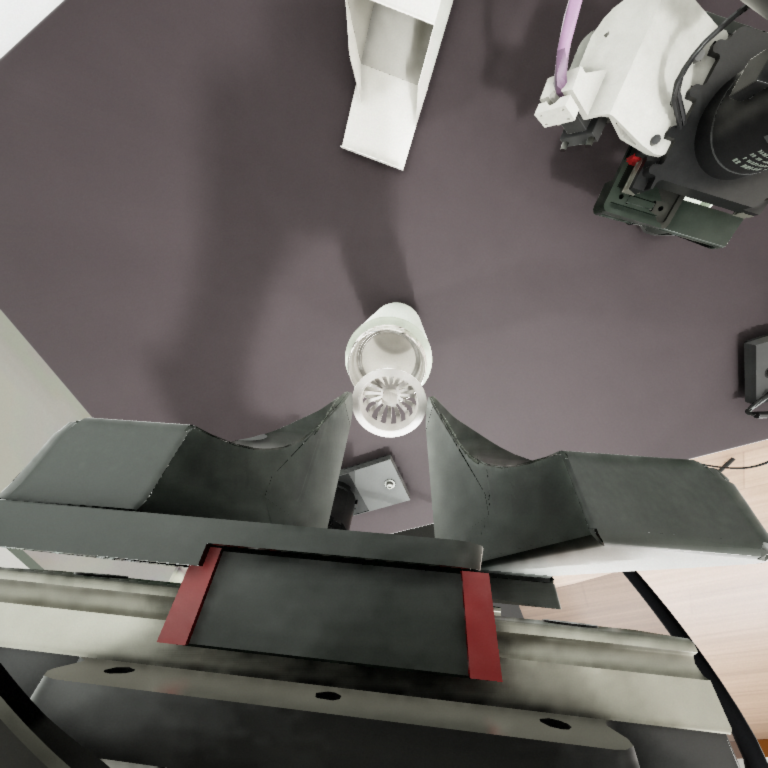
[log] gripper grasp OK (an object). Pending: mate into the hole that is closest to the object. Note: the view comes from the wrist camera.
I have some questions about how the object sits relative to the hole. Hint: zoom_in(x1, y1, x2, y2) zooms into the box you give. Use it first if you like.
zoom_in(290, 330, 460, 500)
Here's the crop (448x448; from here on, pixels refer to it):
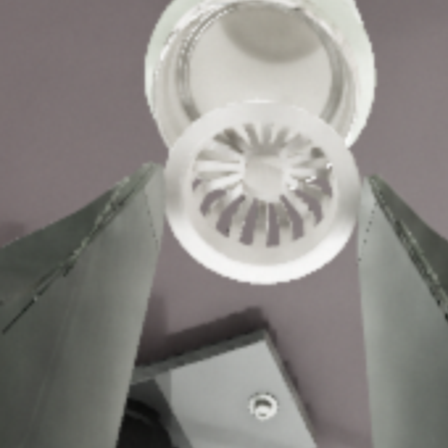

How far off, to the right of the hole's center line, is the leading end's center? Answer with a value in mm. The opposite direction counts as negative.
5.5

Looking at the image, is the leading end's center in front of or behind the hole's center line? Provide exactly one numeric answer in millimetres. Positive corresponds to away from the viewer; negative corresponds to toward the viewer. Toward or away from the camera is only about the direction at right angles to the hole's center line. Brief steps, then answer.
Leading end at [264, 166], hole at [253, 100]
Gap along the axis ≈ 9.3 mm
Pushed straight in, it lands at [267, 152]
Its miss has a component of 48.3 px away from the viewer
Scale that way ≈ 3.88 px/mm
Offset = 48.3 / 3.88 = 12.4 mm
=> 12.4

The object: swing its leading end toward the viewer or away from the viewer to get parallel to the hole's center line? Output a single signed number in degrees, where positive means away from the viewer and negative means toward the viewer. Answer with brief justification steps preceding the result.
If it were straight, the object would be seen about 22° from end-on
It's seen about 22° from end-on
Its rear end leans 22 - 22 = 0°
=> 0
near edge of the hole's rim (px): [272, 2]
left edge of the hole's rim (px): [156, 82]
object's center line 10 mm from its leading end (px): [262, 183]
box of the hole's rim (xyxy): [156, 1, 353, 191]
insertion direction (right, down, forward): [0.08, -0.34, 0.94]
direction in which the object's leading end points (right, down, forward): [0.08, -0.35, 0.93]
